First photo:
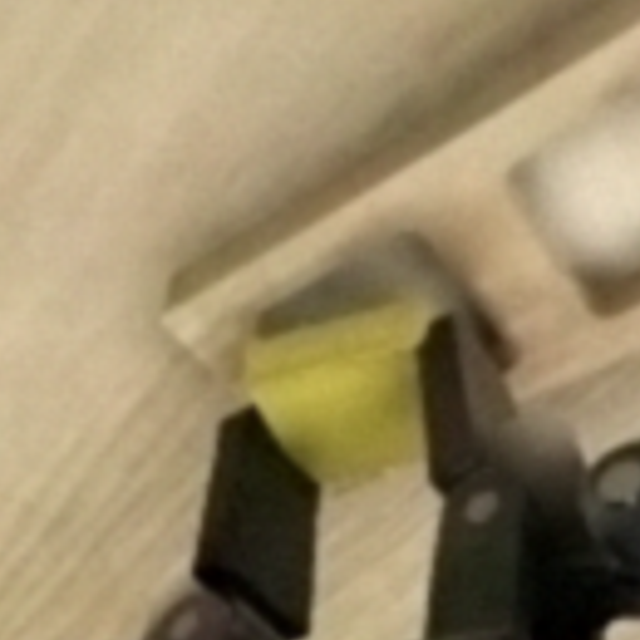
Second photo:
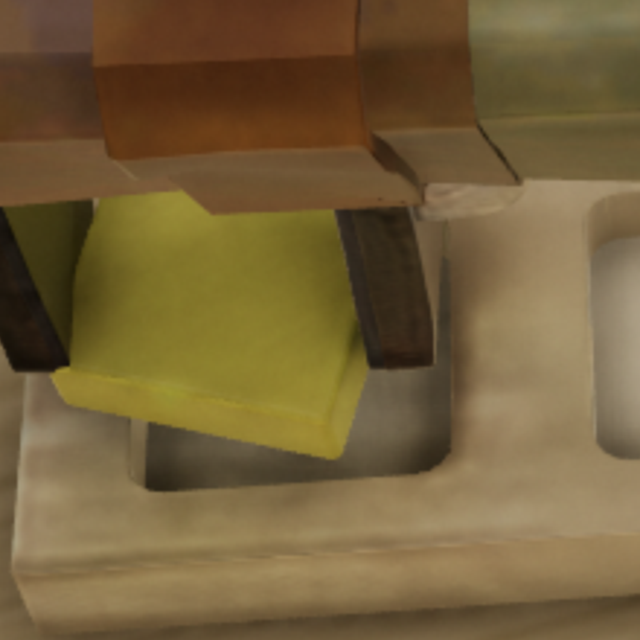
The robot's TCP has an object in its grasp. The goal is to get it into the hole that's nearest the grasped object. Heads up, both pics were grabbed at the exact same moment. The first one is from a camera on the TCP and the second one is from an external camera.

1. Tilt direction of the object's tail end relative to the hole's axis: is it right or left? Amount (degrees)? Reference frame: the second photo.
Left, 3 deg

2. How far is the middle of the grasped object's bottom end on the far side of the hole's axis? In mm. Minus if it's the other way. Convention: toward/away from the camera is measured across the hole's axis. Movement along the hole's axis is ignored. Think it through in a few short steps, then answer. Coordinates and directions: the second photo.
The second photo: leading end at [240, 314], hole at [291, 344]
The first photo: leading end at [360, 374], hole at [385, 344]
Let g be the gap along the axis, d the offset away from the second photo's camera, and s the offset to the right in the second photo
s ≈ -4.6 mm
In the second photo it looks 4.5 mm out along the axis: 0.57 g + 0.82 d + 0.01 s = 4.5
In the first photo it looks 5.1 mm out along the axis: 0.61 g - 0.55 d - 0.57 s = 5.1
Solving: g = 5.6 mm, d = 1.7 mm
Final answer: 1.7

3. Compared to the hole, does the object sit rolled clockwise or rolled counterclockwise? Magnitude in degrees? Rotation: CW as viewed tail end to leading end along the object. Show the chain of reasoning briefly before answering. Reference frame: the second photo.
Across its leading end, its midline runs from [103, 286] to [379, 342]
Matched to the hole, that would run from [96, 325] to [384, 303]
So it's rolled about 17° clockwise
Final answer: Clockwise, 17 deg

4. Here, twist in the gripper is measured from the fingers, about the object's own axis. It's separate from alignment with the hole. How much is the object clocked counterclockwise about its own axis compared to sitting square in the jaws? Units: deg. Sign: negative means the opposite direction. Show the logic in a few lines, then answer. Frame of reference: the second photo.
Across its leading end, its midline runs from [103, 286] to [379, 342]
Square in the fingers, that would run from [97, 318] to [384, 310]
So it's rolled about 14° clockwise
Final answer: -14

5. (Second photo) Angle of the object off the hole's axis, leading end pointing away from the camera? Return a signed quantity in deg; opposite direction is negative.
8
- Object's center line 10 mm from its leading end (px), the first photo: [364, 417]
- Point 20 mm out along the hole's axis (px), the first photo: [386, 419]
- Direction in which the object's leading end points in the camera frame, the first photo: [-0.05, -0.71, 0.71]
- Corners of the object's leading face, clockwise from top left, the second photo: [144, 170], [415, 224], [341, 464], [62, 406]
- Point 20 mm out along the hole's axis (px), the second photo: [264, 239]
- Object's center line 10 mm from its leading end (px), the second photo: [223, 274]
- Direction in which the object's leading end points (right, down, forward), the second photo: [0.05, 0.40, 0.91]
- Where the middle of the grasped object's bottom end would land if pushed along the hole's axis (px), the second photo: [248, 342]
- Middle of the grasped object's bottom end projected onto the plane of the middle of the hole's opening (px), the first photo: [361, 354]

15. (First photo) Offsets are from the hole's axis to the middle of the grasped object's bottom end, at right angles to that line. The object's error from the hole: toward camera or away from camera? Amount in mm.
Away from camera, 2.2 mm.

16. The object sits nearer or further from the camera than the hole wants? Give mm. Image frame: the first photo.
Further, 2.2 mm.
